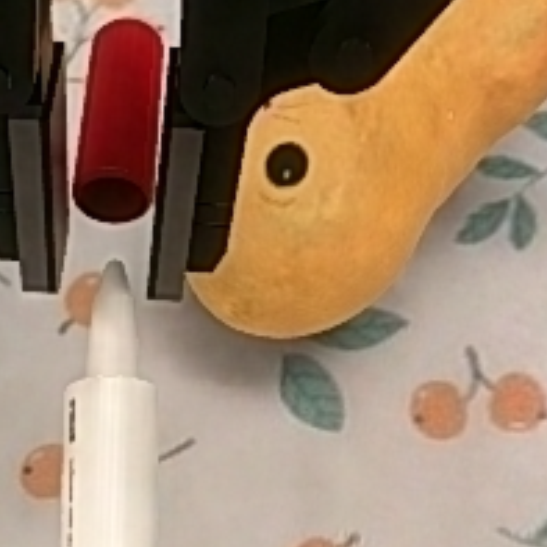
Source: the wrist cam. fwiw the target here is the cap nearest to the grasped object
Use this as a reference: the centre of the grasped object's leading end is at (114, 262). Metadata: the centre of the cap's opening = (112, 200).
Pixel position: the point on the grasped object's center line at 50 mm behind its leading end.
(109, 516)

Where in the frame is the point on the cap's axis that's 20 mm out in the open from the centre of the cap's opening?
(103, 289)

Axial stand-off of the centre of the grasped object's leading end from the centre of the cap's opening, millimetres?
13.9 mm

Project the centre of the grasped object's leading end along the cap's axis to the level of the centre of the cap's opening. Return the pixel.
(120, 201)

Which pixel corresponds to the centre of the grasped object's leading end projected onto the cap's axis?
(106, 261)

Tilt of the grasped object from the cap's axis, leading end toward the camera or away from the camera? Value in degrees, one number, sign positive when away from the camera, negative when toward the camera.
-7

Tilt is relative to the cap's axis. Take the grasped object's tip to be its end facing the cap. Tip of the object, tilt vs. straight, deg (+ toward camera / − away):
7°

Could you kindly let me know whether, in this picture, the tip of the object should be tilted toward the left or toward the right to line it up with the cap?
The tip should be tilted toward the right.
